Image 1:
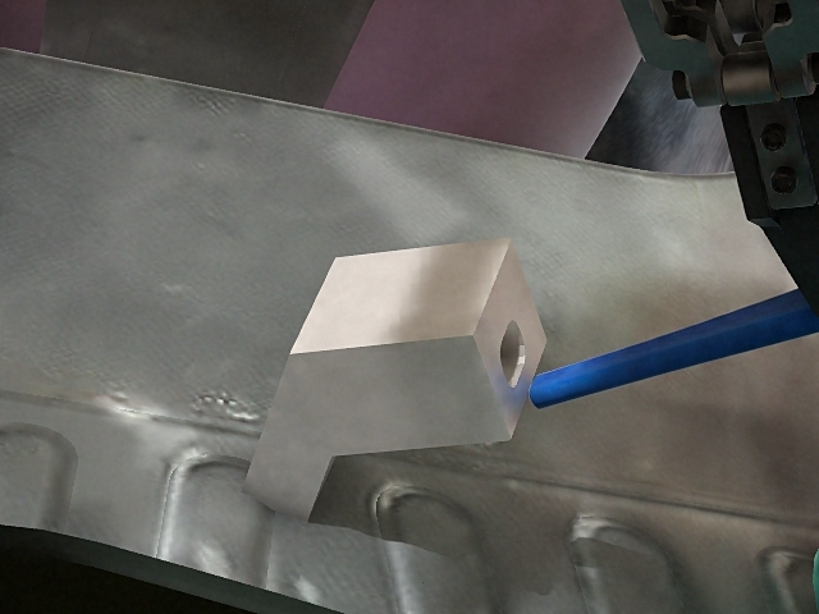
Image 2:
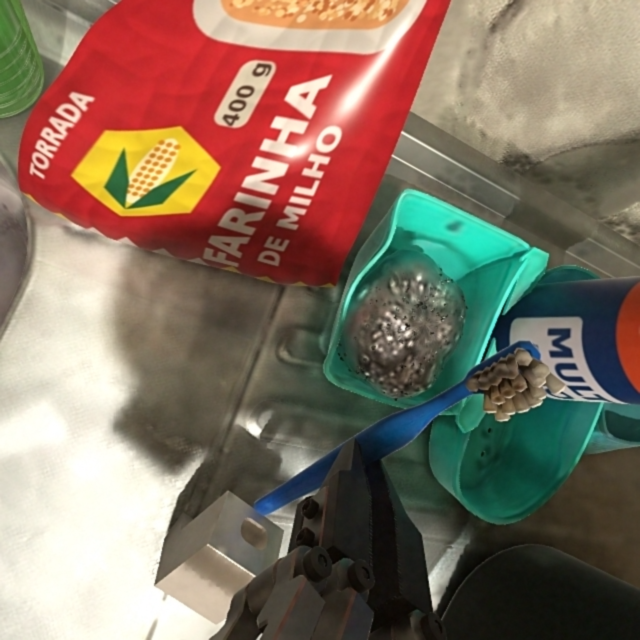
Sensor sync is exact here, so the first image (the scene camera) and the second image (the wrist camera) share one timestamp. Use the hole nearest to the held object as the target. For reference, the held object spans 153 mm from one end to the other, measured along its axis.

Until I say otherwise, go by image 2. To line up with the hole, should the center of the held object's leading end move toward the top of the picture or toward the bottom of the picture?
down
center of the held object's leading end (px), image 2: (259, 509)
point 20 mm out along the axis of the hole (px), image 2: (281, 513)
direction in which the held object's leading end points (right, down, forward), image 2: [-0.61, 0.57, 0.55]
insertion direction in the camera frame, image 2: [-0.67, 0.65, 0.36]
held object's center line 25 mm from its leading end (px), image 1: (631, 363)
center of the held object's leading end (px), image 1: (533, 394)

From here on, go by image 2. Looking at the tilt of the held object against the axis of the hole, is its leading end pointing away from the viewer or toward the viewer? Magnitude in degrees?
11° away

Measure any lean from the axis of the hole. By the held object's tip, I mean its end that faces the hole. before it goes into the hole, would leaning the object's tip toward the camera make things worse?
no
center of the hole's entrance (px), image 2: (254, 533)
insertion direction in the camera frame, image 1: [-0.92, 0.10, 0.39]
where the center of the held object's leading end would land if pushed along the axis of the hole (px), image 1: (530, 394)
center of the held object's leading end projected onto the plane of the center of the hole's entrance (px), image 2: (258, 509)
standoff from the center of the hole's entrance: 0.06 cm
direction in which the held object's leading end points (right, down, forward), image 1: [-0.84, 0.28, 0.47]

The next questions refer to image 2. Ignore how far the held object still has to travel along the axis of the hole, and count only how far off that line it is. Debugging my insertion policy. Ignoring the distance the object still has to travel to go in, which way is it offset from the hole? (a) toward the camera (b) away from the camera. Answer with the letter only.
b
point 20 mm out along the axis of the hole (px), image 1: (598, 344)
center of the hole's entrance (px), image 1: (512, 353)

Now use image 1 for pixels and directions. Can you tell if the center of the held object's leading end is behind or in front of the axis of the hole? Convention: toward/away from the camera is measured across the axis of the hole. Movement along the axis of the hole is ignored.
behind
